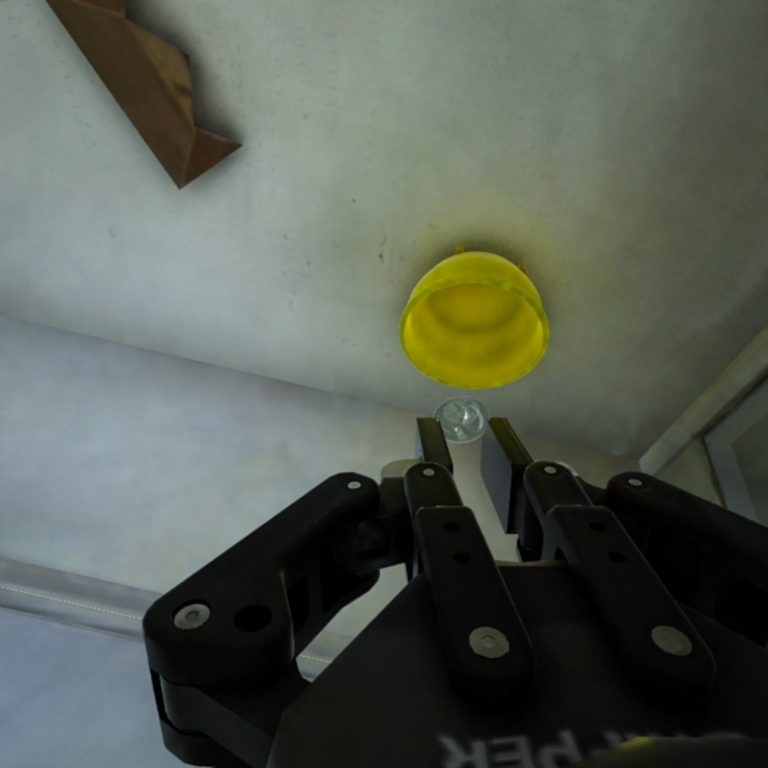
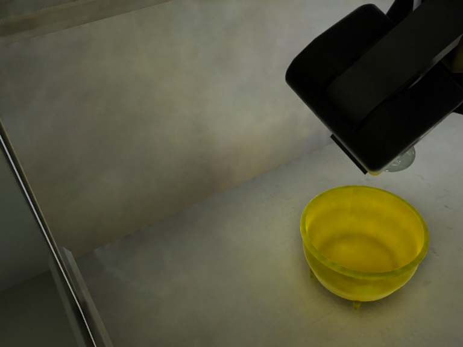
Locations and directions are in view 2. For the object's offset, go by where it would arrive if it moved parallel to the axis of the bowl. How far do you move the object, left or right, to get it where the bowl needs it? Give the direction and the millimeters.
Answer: 6 mm left
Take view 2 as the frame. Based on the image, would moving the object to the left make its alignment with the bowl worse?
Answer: No
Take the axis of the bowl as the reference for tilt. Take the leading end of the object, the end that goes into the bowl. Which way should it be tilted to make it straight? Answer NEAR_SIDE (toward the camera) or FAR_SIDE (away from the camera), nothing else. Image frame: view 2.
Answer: NEAR_SIDE
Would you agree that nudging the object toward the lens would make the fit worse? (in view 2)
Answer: Yes
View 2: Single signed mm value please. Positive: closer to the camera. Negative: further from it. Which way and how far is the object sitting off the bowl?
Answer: 1
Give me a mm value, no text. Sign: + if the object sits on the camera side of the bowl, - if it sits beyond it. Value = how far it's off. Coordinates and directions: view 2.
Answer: 1
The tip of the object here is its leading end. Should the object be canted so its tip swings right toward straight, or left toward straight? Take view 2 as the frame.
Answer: Left
